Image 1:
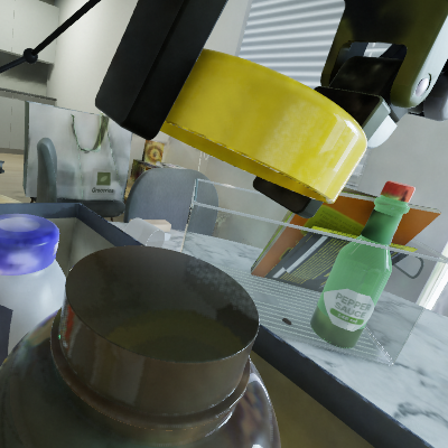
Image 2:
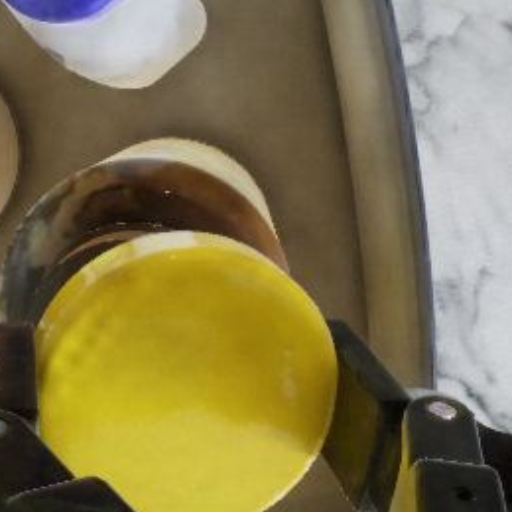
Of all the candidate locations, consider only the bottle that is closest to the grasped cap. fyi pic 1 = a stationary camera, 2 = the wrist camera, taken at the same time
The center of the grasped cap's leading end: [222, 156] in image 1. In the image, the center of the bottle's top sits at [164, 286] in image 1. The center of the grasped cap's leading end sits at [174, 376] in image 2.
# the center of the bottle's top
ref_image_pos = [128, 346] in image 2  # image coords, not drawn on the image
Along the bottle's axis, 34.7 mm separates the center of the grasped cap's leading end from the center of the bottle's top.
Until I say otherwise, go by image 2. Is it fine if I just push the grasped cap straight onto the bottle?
No. Swing the grasped cap's tail end 14 degrees to the left, pivoting on its leading end. Move the grasped cap 11 mm to the left and 8 mm away from the viewer. Then guide it straight on.
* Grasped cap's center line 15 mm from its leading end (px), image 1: [249, 102]
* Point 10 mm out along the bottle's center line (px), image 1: [172, 252]
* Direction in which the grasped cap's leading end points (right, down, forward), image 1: [-0.41, 0.89, 0.19]
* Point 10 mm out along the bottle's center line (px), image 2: [122, 359]
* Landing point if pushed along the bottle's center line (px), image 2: [185, 329]
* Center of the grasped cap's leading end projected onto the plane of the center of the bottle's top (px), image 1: [192, 272]
